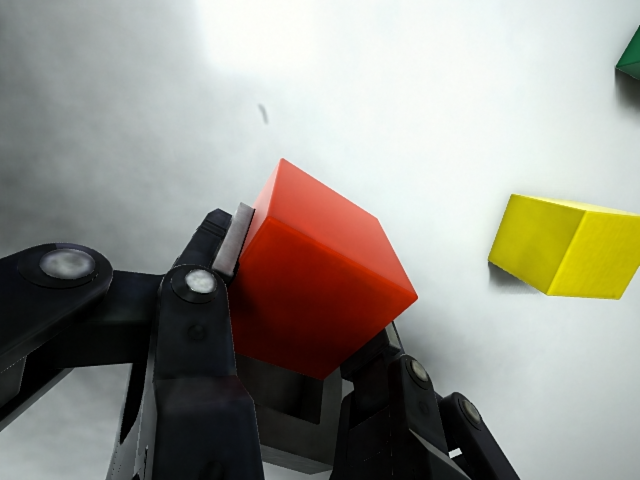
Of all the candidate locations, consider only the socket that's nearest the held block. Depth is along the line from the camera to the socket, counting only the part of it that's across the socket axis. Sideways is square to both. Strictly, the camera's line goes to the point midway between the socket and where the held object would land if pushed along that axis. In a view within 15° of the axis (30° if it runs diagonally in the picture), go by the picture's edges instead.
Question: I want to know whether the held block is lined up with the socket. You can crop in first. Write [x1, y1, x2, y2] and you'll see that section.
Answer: [70, 90, 460, 480]
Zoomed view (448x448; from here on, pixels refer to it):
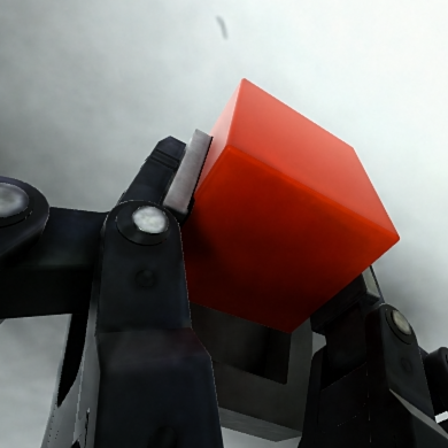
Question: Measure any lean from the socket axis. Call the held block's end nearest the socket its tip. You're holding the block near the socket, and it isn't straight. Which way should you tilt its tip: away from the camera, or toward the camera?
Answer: away
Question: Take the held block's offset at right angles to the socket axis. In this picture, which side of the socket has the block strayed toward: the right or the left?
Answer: It has strayed toward the left.
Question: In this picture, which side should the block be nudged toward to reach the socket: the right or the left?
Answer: It should be nudged toward the right.
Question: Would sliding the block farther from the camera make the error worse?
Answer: Yes
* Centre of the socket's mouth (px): (235, 284)
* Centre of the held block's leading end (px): (229, 249)
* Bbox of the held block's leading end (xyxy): [136, 180, 290, 335]
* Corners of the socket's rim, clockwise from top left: (195, 204), (298, 254), (286, 385), (132, 332)
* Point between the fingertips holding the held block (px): (264, 189)
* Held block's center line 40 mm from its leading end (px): (293, 169)
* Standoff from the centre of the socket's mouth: 7.4 mm
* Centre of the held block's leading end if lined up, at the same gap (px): (244, 275)
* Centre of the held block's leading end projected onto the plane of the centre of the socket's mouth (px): (221, 258)
